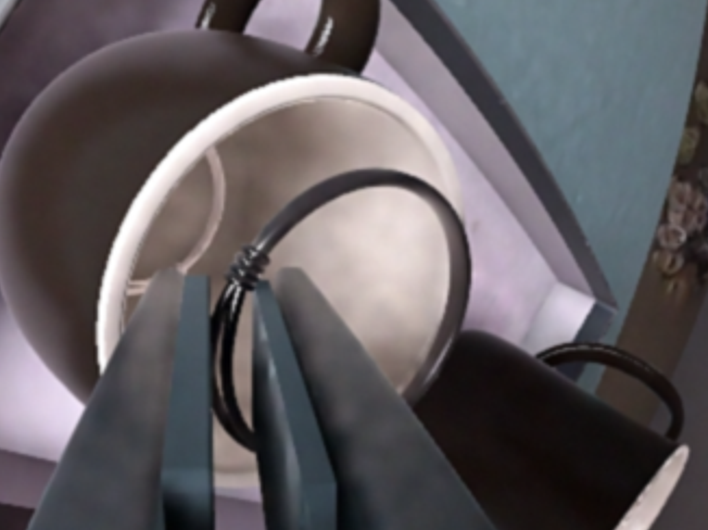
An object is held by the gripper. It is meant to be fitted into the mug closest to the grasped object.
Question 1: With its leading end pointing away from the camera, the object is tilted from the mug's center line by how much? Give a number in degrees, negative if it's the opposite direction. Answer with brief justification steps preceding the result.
Leading end at (343, 325)
10 mm back along its center line: (389, 357)
If it were straight, that would be at (390, 357)
The difference has a component of 0.7 px towards the camera
At about 4.4 px/mm, that's 0.7 / 4.4 = 0.2 mm
Its tail end leans asin(0.2 / 10) = 1° that way, so its leading end points away from the camera
Final answer: 1

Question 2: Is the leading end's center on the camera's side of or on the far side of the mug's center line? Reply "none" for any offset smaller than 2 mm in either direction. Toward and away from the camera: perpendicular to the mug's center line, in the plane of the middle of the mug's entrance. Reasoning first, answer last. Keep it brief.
Leading end at (343, 325), mug at (319, 306)
Gap along the axis ≈ 9.1 mm
Pushed straight in, it lands at (305, 300)
Its miss has a component of 14.5 px towards the camera
Scale that way ≈ 4.52 px/mm
Offset = 14.5 / 4.52 = 3.2 mm
Final answer: camera's side
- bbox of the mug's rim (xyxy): [121, 98, 456, 476]
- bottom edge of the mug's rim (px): (210, 472)
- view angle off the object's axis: 48°
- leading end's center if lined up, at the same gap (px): (356, 331)
